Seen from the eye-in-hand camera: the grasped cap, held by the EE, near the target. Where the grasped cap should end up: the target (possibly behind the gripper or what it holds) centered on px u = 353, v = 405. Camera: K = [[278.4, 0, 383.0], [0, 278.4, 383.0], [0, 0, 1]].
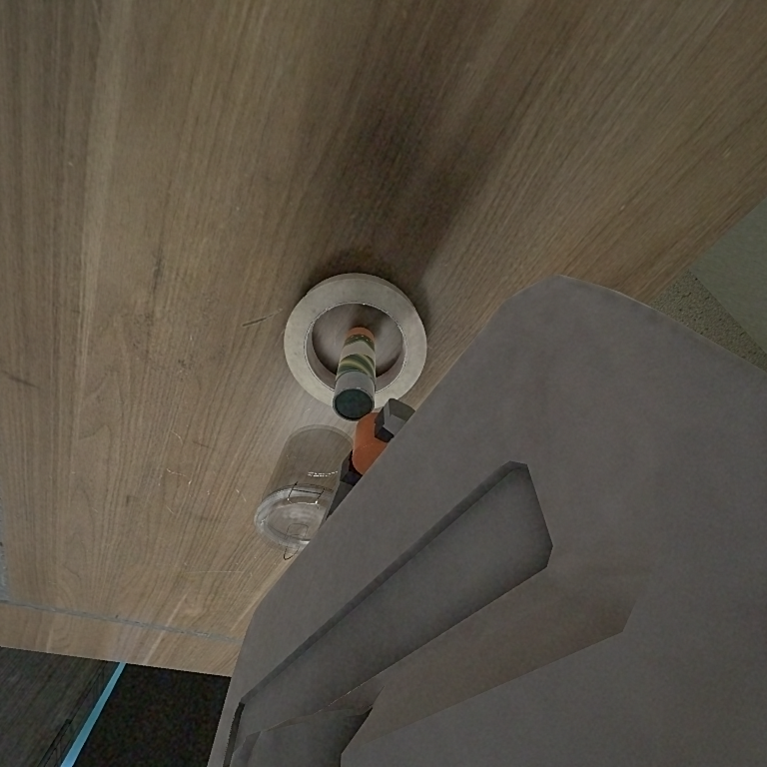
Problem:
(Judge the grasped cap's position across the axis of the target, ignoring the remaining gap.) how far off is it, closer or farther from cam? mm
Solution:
farther, 12.6 mm
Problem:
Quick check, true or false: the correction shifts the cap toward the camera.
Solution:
True
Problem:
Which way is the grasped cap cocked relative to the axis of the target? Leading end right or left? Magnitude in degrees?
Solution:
right, 2°
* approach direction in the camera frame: [-0.04, -0.51, 0.86]
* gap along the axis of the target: 7.4 mm
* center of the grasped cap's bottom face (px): (378, 430)
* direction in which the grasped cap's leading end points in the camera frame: [0.00, -0.48, 0.88]
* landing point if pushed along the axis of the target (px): (378, 422)
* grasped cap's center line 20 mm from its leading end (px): (378, 455)
